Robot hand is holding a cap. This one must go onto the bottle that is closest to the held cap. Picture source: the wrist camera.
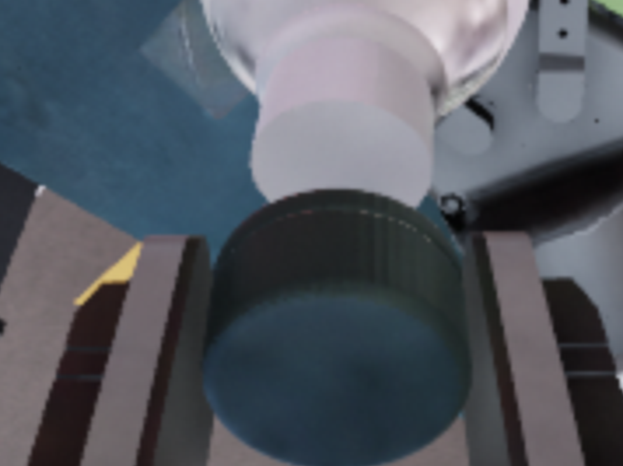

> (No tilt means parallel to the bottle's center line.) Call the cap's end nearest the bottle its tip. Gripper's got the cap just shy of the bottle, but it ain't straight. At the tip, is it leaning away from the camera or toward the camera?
Away
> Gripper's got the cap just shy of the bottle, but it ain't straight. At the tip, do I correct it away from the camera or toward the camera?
Toward
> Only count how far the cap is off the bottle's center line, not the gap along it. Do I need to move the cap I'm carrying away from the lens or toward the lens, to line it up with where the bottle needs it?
I need to move it away from the lens.
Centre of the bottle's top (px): (340, 170)
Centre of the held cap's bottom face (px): (338, 290)
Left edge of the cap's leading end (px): (212, 281)
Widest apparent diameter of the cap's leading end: 250 px
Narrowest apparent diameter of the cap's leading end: 193 px
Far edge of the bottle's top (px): (334, 230)
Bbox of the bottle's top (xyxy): [250, 100, 431, 231]
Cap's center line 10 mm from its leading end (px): (337, 345)
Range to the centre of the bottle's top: 13.1 cm
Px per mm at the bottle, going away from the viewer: 4.8
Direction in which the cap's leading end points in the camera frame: [0.01, -0.64, 0.77]
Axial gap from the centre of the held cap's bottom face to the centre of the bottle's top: 25.0 mm
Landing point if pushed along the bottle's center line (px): (352, 153)
